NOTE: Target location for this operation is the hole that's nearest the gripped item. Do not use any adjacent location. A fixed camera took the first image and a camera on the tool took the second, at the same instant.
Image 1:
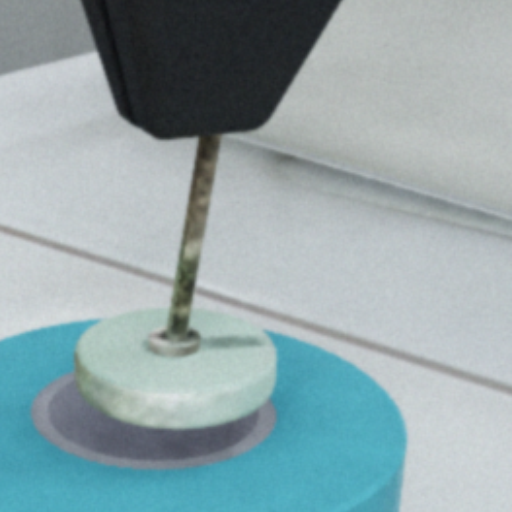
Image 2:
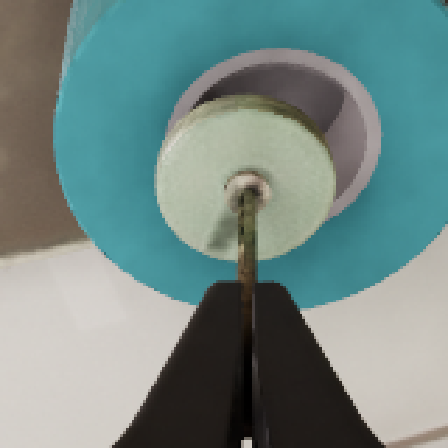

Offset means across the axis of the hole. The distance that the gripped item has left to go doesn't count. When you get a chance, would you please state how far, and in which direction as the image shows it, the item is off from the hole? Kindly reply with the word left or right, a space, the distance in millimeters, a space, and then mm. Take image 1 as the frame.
right 2.5 mm
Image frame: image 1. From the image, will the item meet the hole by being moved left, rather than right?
Yes
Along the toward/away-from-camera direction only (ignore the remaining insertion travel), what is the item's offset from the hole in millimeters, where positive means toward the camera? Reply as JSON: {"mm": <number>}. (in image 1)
{"mm": 3.6}
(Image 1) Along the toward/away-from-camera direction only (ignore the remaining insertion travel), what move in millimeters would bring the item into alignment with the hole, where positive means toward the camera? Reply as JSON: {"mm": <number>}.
{"mm": -3.6}
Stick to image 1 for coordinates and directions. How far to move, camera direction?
3.6 mm away from the camera.
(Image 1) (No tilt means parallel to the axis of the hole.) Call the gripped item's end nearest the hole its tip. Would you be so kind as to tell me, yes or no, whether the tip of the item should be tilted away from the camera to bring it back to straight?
No
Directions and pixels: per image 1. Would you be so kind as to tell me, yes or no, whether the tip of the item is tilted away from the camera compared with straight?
Yes
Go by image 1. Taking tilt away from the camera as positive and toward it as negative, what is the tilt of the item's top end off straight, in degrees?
-2°
